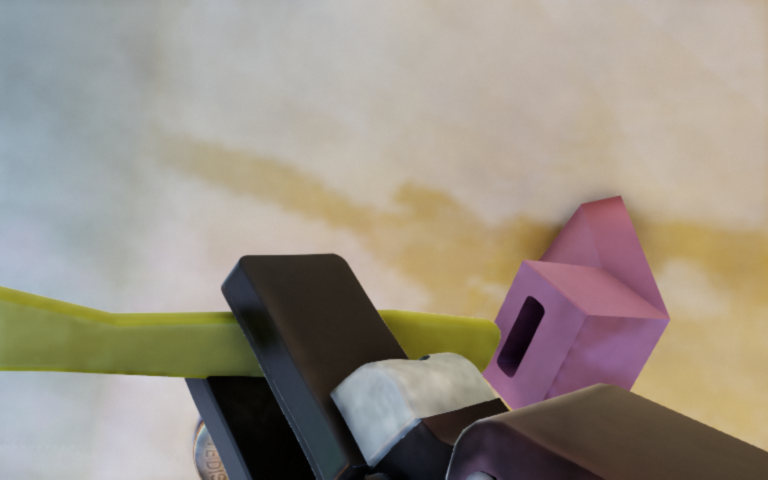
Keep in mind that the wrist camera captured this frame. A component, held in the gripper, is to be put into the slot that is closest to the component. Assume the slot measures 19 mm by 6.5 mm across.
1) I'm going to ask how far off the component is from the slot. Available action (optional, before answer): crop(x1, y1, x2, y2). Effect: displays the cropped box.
crop(350, 240, 590, 480)
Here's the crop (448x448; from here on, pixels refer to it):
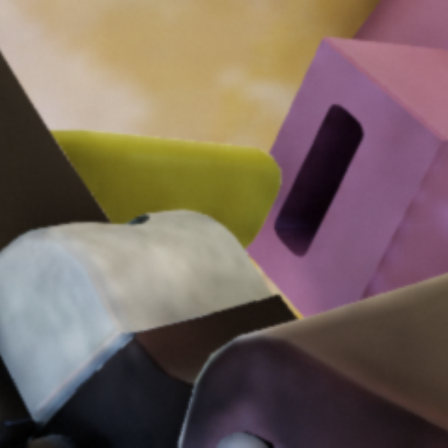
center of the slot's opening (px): (317, 181)
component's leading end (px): (264, 207)
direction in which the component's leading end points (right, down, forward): [0.78, 0.12, 0.61]
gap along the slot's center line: 10.8 mm
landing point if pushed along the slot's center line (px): (333, 208)

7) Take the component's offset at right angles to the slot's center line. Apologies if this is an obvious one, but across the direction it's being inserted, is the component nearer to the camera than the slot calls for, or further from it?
nearer

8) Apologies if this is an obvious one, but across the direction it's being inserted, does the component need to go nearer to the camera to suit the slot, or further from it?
further

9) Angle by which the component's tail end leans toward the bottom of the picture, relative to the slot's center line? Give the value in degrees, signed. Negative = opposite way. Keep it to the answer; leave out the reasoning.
-1
